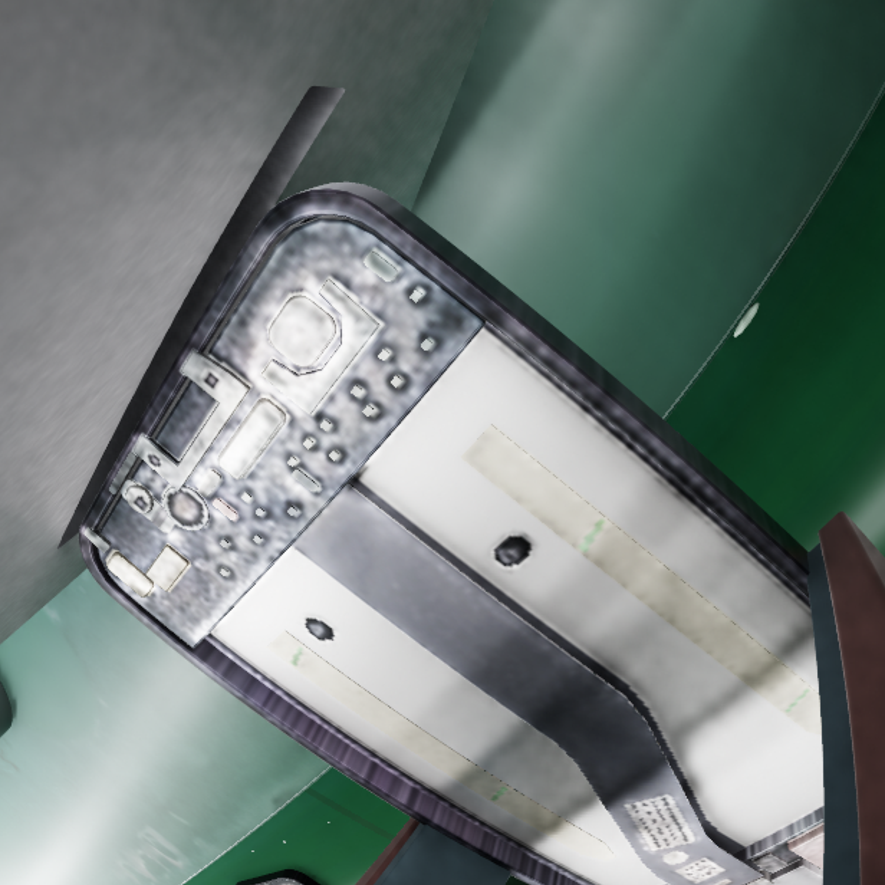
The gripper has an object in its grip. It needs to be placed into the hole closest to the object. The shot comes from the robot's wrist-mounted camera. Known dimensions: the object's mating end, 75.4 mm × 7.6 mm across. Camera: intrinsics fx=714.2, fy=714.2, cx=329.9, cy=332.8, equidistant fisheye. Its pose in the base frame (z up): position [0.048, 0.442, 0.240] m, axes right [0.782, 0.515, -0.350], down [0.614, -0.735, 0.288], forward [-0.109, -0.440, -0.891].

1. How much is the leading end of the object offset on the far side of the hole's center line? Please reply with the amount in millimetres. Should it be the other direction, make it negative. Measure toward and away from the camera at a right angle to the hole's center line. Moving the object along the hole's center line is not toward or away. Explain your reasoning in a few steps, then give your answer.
Leading end at (164, 389), hole at (169, 359)
Gap along the axis ≈ 1.3 mm
Pushed straight in, it lands at (157, 383)
Its miss has a component of 6.5 px away from the camera
Scale that way ≈ 1.97 px/mm
Offset = 6.5 / 1.97 = 3.3 mm
=> +3.3
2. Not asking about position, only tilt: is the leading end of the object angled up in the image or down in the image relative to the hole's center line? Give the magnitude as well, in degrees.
0°
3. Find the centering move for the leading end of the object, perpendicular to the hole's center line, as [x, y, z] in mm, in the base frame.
[0.0, 4.7, 0.6]
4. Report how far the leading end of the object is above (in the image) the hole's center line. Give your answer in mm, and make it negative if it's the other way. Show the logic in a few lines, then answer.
Leading end at (164, 389), hole at (169, 359)
Gap along the axis ≈ 1.3 mm
Pushed straight in, it lands at (157, 383)
Its miss has a component of 26.0 px down in the image
Scale that way ≈ 7.7 px/mm
Offset = 26.0 / 7.7 = 3.4 mm
=> -3.4
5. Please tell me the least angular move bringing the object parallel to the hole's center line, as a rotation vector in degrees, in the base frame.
[0, -1, 1]
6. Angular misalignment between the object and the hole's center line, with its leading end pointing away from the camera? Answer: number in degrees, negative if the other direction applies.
-2
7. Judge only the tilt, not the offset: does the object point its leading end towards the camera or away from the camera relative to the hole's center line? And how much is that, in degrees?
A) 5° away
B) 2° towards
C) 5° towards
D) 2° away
B
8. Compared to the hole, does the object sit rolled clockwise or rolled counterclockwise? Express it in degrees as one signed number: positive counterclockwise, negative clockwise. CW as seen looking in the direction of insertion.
0
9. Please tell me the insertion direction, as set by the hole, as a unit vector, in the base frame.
[-1.00, 0.00, 0.00]
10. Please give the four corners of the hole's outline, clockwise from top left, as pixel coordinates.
(308, 85), (346, 88), (96, 518), (54, 552)
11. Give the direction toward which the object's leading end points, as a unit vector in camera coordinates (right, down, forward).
[-0.78, -0.62, 0.08]
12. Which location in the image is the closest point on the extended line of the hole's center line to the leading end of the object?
(176, 365)
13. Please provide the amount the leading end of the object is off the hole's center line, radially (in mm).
4.7
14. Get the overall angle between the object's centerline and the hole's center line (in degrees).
2
